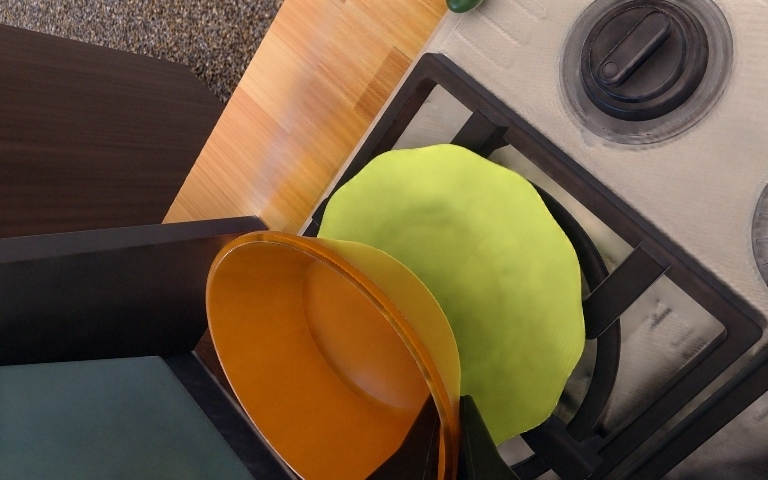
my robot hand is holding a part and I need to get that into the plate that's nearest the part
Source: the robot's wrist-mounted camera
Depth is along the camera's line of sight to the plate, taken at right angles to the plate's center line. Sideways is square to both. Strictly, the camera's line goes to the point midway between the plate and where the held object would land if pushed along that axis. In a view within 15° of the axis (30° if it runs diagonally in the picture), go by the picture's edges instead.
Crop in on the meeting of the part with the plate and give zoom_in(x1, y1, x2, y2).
zoom_in(190, 30, 640, 480)
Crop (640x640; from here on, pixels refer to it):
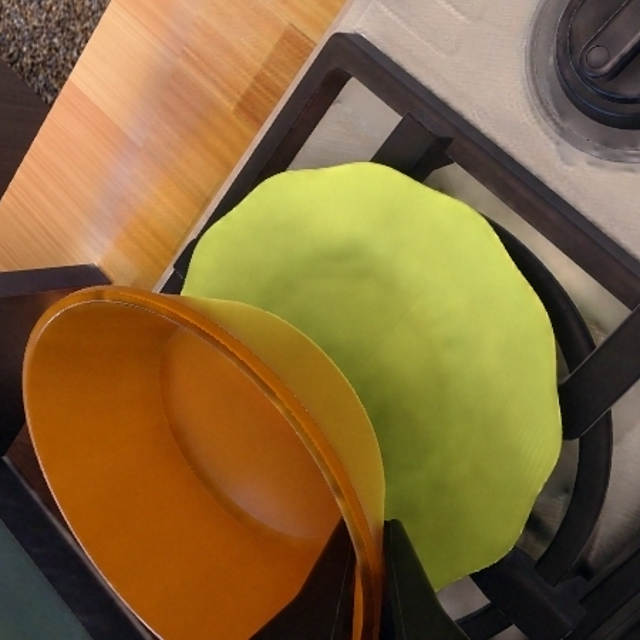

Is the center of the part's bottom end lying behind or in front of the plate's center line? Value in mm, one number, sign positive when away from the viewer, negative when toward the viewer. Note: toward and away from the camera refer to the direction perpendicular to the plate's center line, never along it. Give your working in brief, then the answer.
Leading end at [269, 427], plate at [330, 392]
Gap along the axis ≈ 35.8 mm
Pushed straight in, it lands at [349, 396]
Its miss has a component of 15.6 px toward the viewer
Scale that way ≈ 3.91 px/mm
Offset = 15.6 / 3.91 = 4.0 mm
=> -4.0

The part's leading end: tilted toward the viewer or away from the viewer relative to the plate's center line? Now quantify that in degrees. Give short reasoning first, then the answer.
Leading end at [269, 427]
20 mm back along its center line: [199, 486]
If it were straight, that would be at [210, 450]
The difference has a component of 27.6 px away from the viewer
At about 4.64 px/mm, that's 27.6 / 4.64 = 5.9 mm
Its rear end leans asin(5.9 / 20) = 17° that way, so its leading end points toward the viewer
=> 17 degrees toward

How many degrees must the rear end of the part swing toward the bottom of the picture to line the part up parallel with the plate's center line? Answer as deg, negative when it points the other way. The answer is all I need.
-15
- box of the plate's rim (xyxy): [188, 219, 505, 565]
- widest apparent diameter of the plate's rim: 354 px
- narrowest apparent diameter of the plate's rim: 310 px
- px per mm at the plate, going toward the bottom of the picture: 4.4
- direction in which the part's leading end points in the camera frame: [0.60, -0.41, 0.68]
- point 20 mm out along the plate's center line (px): [288, 408]
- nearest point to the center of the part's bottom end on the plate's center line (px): [248, 422]
